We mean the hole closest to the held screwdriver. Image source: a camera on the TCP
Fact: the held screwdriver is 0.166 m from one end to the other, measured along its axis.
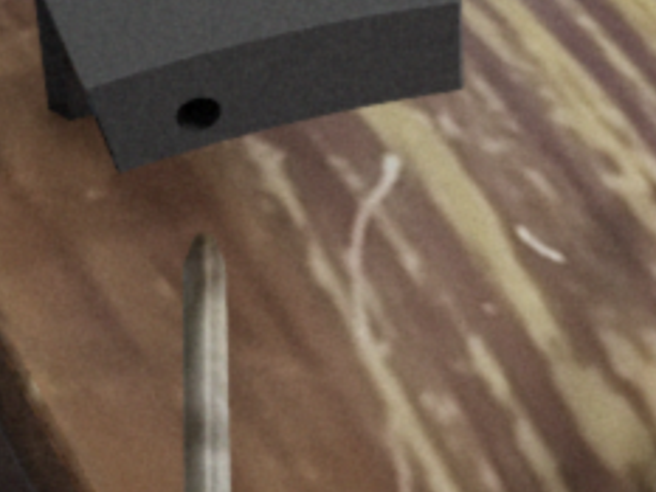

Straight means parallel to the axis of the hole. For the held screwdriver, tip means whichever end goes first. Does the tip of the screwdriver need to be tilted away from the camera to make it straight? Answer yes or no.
yes
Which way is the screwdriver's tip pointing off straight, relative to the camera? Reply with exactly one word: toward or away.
toward
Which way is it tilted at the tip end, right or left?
right
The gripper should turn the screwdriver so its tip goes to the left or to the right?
So the tip goes to the left.
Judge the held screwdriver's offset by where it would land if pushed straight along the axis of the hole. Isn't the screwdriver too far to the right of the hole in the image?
No
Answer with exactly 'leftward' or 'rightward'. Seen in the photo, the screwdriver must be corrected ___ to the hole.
rightward
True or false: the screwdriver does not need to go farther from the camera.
True
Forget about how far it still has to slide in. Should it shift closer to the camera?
Yes
